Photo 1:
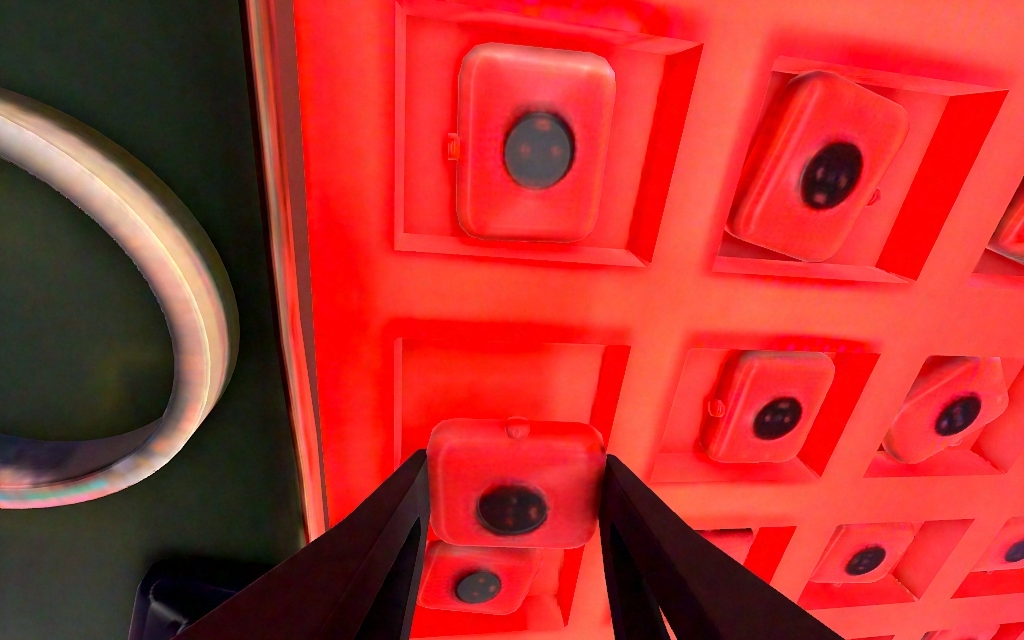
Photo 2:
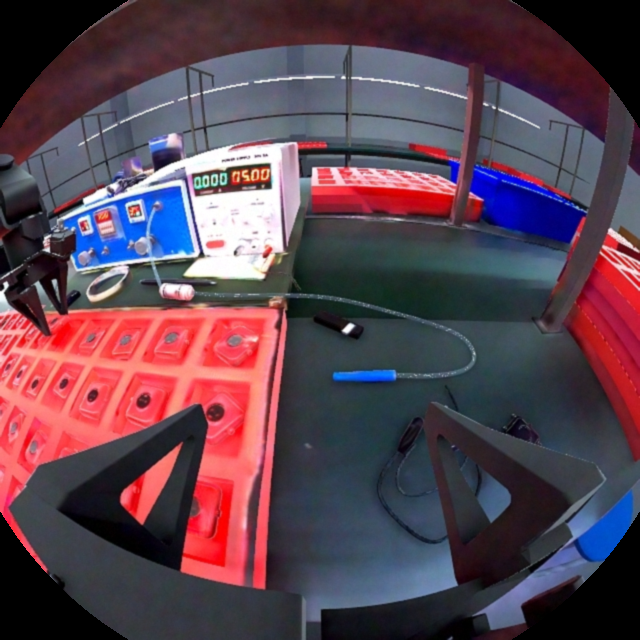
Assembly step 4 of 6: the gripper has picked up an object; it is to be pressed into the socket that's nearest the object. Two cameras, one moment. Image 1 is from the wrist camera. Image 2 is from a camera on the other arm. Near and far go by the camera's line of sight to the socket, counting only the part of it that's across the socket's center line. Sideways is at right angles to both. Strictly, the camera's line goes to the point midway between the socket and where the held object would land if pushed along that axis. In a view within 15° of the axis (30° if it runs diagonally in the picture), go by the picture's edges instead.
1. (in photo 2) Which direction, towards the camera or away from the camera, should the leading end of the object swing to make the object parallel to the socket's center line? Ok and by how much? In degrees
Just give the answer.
Away, 4.2°
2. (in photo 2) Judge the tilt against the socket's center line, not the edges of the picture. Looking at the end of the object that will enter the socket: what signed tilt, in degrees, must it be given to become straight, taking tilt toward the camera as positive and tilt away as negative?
-4.2°
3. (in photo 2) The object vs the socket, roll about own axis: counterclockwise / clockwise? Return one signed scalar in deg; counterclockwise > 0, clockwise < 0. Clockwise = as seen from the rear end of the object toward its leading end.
4.6
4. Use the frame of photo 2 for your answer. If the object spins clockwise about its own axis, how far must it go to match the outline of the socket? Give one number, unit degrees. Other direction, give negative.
4.6
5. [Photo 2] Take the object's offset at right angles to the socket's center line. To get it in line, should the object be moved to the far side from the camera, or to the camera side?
To the camera side, 4.7 mm.
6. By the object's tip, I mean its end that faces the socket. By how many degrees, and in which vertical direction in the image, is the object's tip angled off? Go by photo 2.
7.6° down
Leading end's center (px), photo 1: (515, 473)
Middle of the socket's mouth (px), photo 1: (508, 418)
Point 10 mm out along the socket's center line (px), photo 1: (513, 442)
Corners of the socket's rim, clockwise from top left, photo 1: (393, 336), (632, 344), (598, 483), (393, 487)
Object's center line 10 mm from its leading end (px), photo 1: (514, 505)
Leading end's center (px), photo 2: (57, 327)
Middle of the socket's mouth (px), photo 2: (64, 335)
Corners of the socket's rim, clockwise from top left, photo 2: (67, 320), (83, 320), (61, 352), (46, 350)
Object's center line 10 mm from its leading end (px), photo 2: (53, 321)
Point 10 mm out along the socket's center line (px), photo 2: (60, 330)
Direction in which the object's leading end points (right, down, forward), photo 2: [0.03, 0.83, 0.55]
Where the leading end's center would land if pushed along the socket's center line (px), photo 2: (62, 335)
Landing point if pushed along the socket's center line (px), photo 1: (507, 434)
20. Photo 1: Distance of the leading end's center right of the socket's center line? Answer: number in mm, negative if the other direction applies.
-1.2
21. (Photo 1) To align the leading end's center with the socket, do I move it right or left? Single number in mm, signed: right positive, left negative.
1.2
